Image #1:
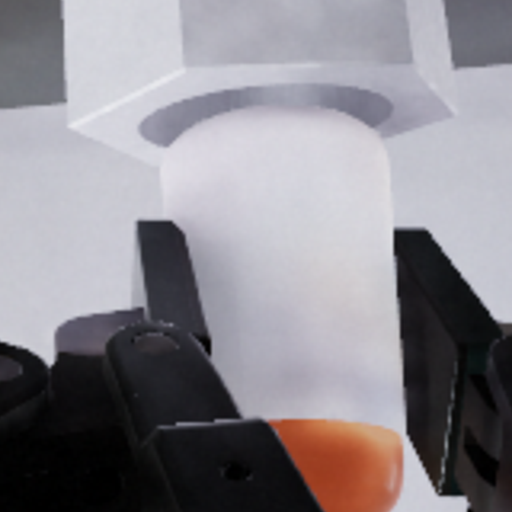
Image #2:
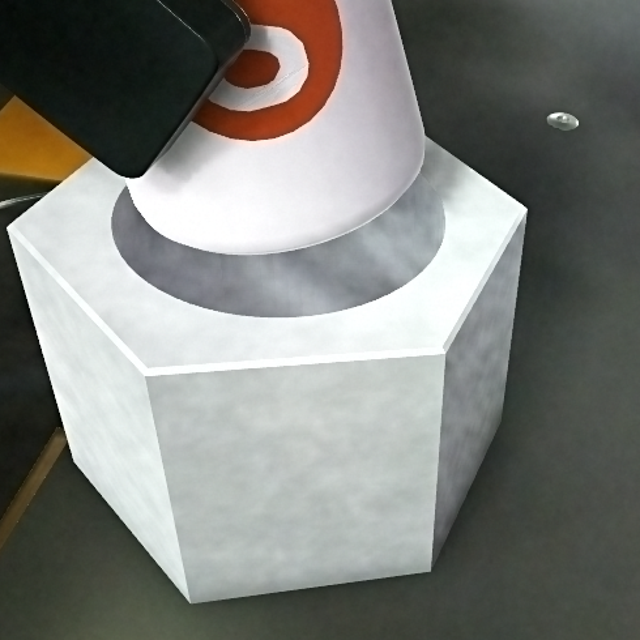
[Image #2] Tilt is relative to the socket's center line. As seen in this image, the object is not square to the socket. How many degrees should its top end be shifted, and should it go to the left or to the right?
11 degrees, to the right
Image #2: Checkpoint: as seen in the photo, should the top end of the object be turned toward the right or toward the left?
right
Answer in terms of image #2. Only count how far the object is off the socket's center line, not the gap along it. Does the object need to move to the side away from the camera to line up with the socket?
No
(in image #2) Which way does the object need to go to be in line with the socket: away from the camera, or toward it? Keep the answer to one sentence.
It needs to go toward the camera.
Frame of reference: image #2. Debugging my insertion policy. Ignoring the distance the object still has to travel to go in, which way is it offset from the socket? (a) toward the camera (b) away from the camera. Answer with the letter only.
b
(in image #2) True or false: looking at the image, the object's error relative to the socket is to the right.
True
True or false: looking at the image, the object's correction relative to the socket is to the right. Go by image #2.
False
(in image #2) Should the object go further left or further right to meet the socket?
left
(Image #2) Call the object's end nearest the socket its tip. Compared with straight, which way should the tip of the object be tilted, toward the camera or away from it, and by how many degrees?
Away from the camera, 3°
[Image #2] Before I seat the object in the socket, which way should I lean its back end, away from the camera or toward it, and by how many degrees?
Toward the camera, by 3 degrees.
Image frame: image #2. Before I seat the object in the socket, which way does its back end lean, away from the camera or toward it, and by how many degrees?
Away from the camera, by 3 degrees.
